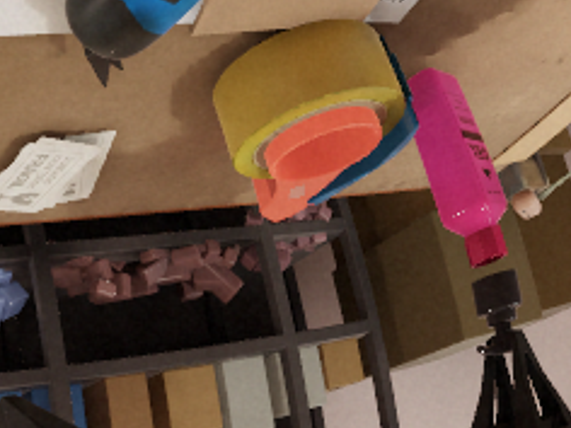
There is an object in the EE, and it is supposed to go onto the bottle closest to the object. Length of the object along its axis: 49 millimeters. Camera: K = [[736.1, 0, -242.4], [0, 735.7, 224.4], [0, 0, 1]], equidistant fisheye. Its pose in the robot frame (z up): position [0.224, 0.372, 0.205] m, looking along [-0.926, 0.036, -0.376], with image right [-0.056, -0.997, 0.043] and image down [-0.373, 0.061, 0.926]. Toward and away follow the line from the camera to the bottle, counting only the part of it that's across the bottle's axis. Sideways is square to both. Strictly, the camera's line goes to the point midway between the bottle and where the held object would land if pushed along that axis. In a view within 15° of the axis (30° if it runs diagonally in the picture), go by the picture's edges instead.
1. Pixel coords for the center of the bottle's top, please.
(489,260)
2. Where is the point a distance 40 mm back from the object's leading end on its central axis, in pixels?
(504,338)
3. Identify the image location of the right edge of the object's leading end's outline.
(516,270)
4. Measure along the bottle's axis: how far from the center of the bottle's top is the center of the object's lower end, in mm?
11 mm
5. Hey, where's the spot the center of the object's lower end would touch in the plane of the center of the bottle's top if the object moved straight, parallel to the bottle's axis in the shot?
(489,261)
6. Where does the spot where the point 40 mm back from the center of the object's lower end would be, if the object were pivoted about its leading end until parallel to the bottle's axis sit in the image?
(508,337)
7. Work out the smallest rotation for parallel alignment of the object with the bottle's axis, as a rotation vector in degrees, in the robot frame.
[3, 2, 0]
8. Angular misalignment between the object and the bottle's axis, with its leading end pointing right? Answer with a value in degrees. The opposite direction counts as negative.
4
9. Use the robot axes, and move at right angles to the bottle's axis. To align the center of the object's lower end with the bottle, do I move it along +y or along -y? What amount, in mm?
Can't tell exactly from this view: probably between 6 mm -y and 8 mm +y. I'd look again from closer, or from another side.
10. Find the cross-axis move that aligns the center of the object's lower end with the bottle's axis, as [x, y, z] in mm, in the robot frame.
[0.6, 0.3, 0.0]
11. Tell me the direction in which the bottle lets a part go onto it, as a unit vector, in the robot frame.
[0.00, 0.00, -1.00]
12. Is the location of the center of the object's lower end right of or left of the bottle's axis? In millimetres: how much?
0 mm
